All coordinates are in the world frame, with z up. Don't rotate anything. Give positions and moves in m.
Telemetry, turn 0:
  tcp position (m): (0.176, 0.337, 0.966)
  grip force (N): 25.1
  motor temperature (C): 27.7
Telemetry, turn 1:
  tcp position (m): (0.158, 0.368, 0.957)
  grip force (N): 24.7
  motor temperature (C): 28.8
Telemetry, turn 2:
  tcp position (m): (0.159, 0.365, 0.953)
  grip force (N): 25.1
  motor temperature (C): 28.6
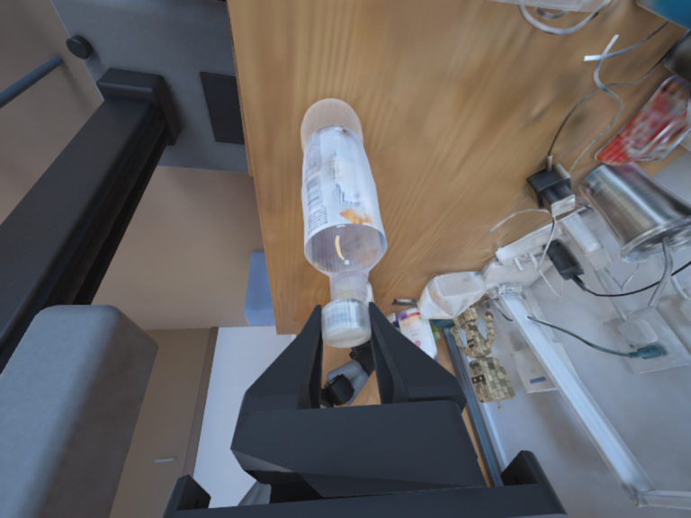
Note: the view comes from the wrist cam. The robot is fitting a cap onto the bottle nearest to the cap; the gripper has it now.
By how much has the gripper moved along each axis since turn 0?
(-0.017, 0.028, -0.013)
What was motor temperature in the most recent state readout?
28.6 C
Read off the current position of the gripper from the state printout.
(0.159, 0.365, 0.953)
